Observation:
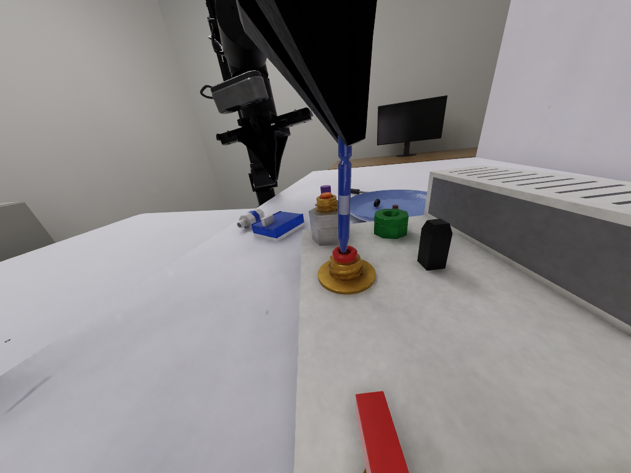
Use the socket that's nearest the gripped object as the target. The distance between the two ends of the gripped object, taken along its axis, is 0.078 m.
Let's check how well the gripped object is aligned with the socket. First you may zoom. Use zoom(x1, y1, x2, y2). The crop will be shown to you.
zoom(300, 190, 400, 290)
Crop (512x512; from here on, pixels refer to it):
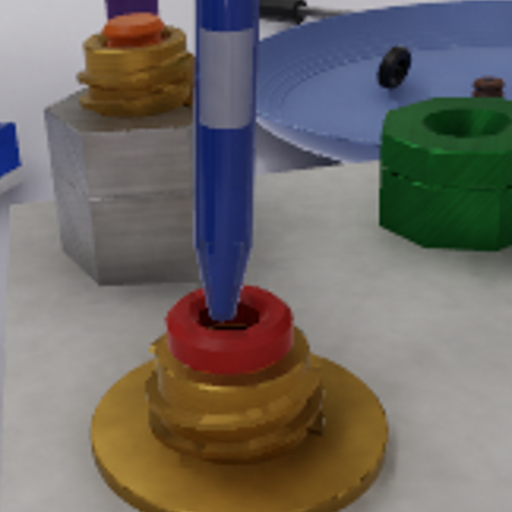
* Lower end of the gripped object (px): (222, 315)
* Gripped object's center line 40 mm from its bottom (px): (226, 25)
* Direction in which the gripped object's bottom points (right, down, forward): [0.04, 0.91, 0.41]
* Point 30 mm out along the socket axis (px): (217, 110)
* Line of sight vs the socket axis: 60 degrees
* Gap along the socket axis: 0.0022 m
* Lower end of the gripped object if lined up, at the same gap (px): (227, 296)
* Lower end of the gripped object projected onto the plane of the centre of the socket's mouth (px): (222, 329)
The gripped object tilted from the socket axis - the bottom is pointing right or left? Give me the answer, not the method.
Left
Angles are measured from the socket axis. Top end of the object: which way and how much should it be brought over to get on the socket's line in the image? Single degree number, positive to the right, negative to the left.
-4°
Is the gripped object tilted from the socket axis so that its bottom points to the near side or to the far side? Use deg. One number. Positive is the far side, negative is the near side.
-2
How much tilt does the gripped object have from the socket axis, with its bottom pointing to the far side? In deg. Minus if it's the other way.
-2
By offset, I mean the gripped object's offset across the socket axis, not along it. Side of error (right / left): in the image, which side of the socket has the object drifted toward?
Left
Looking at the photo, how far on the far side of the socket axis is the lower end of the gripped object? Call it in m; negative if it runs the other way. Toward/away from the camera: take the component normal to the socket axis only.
-0.0053
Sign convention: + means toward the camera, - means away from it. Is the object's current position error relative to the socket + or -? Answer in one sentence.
The error is +.
